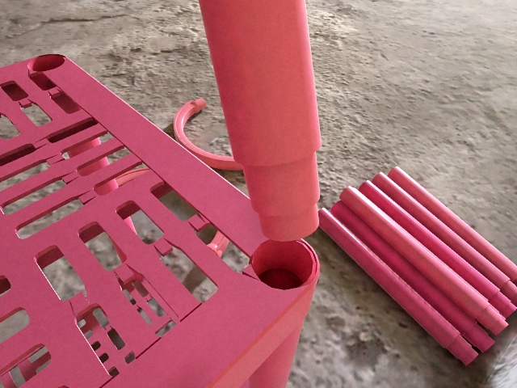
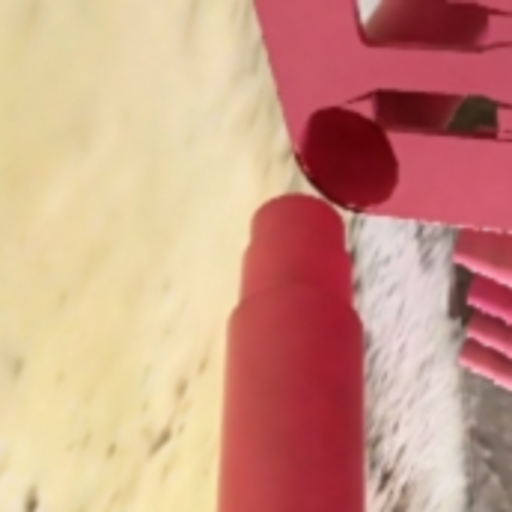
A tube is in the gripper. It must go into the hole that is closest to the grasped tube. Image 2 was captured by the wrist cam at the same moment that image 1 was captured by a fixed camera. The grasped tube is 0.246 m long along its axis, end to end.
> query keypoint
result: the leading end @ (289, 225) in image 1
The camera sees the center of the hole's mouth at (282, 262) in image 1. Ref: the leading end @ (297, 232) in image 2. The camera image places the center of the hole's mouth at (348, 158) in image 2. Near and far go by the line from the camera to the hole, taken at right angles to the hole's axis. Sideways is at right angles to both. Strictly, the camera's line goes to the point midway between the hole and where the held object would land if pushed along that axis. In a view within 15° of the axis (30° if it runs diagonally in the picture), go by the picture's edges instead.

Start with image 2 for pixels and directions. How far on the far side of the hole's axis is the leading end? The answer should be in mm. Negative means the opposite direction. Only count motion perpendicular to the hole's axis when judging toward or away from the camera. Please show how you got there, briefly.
Image 2: leading end at (297, 232), hole at (348, 158)
Image 1: leading end at (289, 225), hole at (282, 262)
Let g be the gap along the axis, d the offset away from image 2's camera, and s the offset to the right in image 2
s ≈ -0.1 mm
In image 2 it looks 15.6 mm out along the axis: 0.71 g + 0.71 d = 15.6
In image 1 it looks 0.7 mm across the axis (right is positive): 0.98 d - 0.21 s = 0.7
Solving: g = 21.3 mm, d = 0.7 mm
So: +0.7
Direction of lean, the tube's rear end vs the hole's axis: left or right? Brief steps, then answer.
Leading end at (297, 232)
50 mm back along its center line: (292, 452)
If it were straight, that would be at (166, 424)
The difference has a component of 118.4 px right
At about 5.98 px/mm, that's 118.4 / 5.98 = 19.8 mm
Its rear end leans asin(19.8 / 50) = 23° that way, so its leading end points left
So: Right
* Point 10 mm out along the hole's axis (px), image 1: (284, 246)
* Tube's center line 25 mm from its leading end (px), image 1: (276, 148)
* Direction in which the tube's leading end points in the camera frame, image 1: [0.18, 0.90, 0.40]
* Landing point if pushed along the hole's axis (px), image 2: (346, 160)
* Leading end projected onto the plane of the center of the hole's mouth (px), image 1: (284, 262)
